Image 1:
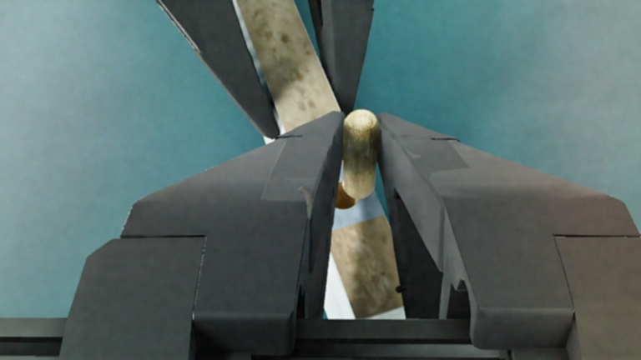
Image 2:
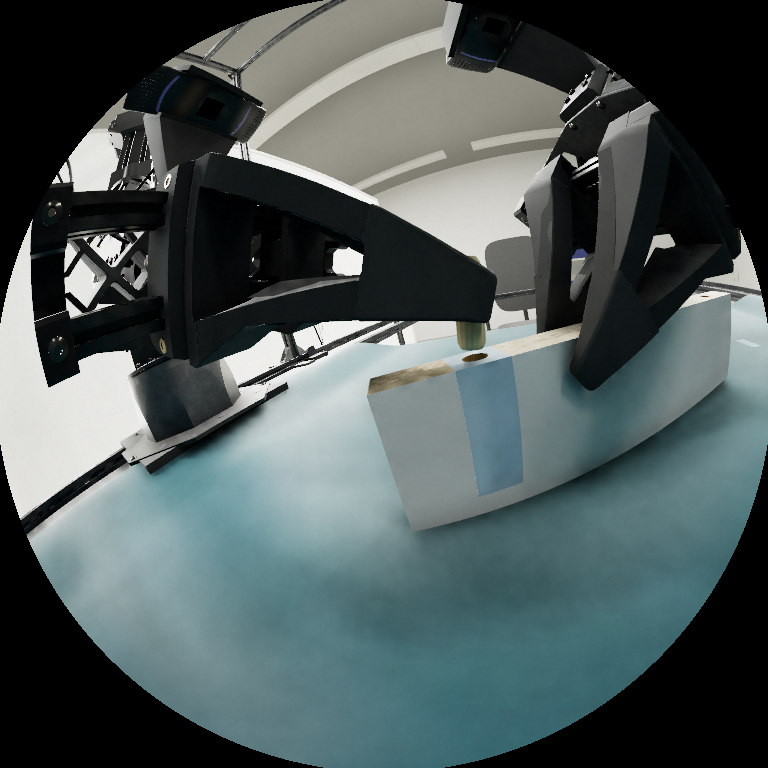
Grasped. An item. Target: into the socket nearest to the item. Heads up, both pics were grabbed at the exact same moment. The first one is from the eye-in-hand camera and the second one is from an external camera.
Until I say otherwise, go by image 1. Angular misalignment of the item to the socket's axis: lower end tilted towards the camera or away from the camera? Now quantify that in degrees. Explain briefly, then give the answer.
Lower end at (358, 188)
20 mm back along its center line: (361, 134)
If it were straight, that would be at (361, 144)
The difference has a component of 10.5 px away from the camera
At about 3.7 px/mm, that's 10.5 / 3.7 = 2.8 mm
Its top leans asin(2.8 / 20) = 8° that way, so its lower end points towards the camera
=> Towards, 8°
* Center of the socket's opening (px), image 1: (343, 195)
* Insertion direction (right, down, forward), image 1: [0.02, 0.51, 0.86]
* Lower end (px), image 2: (471, 347)
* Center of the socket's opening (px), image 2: (475, 357)
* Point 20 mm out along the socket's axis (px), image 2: (460, 289)
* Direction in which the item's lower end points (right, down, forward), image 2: [0.13, 0.93, 0.34]
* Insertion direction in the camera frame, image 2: [0.26, 0.92, 0.28]
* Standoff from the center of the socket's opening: 3.8 mm
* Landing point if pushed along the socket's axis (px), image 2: (474, 361)
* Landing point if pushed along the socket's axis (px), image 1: (358, 196)
